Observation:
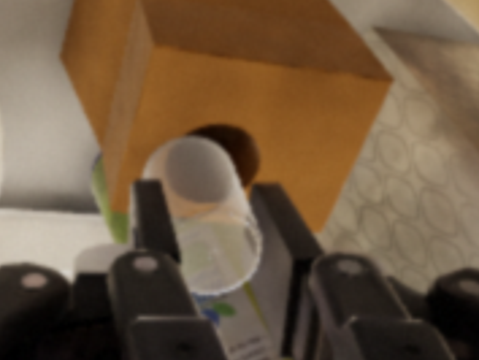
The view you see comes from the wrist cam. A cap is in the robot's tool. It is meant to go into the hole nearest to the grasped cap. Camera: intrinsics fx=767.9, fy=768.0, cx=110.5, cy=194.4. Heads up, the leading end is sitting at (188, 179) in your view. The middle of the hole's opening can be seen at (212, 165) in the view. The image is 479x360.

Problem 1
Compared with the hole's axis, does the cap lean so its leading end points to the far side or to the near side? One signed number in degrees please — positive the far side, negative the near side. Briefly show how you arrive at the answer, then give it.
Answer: If it were straight, the cap would be seen about 38° from end-on
It's seen about 26° from end-on
Its rear end leans 38 - 26 = 12° to the near side, so its leading end points to the far side
So: +12

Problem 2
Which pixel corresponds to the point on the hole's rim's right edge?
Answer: (259, 150)

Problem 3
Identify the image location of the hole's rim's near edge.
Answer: (200, 127)

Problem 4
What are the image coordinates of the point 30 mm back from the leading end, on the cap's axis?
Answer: (207, 237)

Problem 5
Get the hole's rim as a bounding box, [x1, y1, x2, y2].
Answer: [164, 124, 260, 203]

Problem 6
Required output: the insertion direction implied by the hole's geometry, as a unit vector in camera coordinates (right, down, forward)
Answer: [-0.09, -0.60, 0.79]

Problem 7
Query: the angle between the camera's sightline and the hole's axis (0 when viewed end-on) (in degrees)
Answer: 37°

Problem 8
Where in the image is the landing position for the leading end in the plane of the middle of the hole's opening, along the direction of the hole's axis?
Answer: (184, 168)

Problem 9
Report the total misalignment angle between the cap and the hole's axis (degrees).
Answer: 11°
